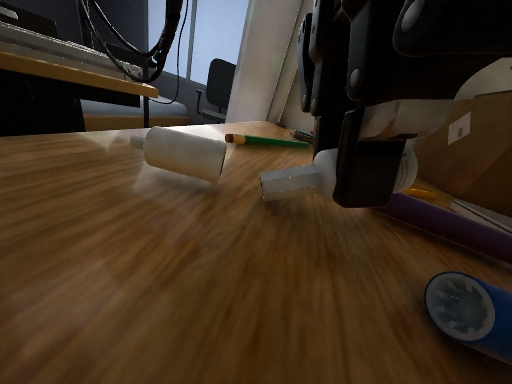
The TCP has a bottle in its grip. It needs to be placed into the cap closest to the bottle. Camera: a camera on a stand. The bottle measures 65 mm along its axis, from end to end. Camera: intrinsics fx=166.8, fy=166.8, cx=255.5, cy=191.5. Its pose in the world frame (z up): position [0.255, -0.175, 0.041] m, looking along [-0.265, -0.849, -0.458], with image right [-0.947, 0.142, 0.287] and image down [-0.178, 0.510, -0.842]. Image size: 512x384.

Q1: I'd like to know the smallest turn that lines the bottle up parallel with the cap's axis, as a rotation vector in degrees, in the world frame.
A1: [-2, -24, -1]

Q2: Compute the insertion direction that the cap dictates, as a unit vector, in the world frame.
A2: [1.00, -0.09, 0.00]

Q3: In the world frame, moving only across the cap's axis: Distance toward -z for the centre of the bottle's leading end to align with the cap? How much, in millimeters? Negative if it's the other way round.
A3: -6

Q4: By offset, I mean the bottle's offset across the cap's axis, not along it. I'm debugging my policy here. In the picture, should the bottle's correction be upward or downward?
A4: Upward

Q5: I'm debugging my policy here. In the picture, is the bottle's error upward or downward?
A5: Downward

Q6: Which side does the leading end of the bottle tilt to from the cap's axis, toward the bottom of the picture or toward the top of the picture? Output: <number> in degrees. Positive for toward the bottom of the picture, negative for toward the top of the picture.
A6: 22

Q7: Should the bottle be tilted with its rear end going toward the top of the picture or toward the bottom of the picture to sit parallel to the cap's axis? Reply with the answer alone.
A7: Down

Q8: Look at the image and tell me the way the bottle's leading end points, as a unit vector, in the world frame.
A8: [0.91, -0.07, -0.41]

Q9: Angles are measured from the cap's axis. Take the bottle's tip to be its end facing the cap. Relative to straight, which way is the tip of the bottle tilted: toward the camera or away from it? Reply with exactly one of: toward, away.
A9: away
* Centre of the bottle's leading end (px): (261, 186)
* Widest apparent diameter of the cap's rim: 36 px
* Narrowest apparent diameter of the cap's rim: 2 px
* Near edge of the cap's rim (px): (222, 162)
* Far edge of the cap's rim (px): (223, 164)
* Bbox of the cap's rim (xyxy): [218, 145, 226, 181]
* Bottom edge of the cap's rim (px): (218, 181)
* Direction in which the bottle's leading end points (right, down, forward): [-0.99, 0.15, 0.01]
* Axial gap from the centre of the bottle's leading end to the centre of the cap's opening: 20 mm
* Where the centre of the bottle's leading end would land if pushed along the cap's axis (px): (219, 176)
